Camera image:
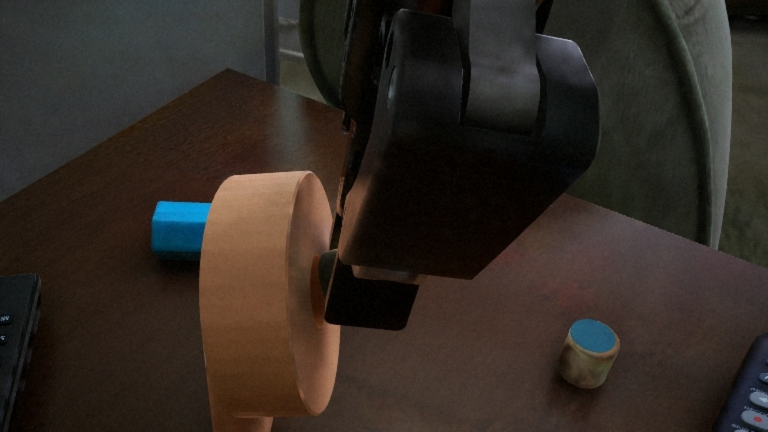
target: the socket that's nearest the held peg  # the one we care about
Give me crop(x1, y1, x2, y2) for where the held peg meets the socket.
crop(260, 220, 420, 380)
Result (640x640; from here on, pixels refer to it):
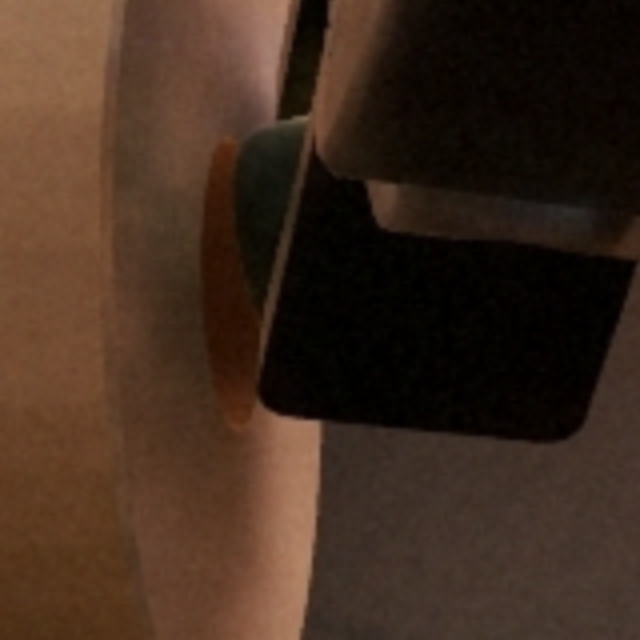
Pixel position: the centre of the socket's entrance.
(234,283)
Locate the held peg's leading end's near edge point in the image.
(236,263)
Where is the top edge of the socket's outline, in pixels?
(229,136)
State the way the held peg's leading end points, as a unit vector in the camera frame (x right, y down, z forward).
[-0.96, 0.23, 0.17]
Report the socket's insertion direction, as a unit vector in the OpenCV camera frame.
[-0.99, 0.06, 0.12]
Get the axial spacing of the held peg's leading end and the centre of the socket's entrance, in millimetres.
2.2 mm
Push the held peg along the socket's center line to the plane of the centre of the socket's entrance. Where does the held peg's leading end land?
(242,261)
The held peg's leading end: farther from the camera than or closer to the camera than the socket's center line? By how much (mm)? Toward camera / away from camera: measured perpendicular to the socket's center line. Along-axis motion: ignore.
farther, 3.0 mm
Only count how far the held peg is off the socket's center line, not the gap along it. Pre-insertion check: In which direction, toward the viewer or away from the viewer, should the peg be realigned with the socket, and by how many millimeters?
Toward the viewer, 3.0 mm
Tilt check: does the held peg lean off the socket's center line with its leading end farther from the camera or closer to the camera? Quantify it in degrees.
farther, 4°
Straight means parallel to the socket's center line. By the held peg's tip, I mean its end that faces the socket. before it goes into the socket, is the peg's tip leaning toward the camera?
no
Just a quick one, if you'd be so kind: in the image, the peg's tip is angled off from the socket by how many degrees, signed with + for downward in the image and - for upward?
+10°
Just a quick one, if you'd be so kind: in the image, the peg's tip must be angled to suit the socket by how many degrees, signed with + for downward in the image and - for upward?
-10°
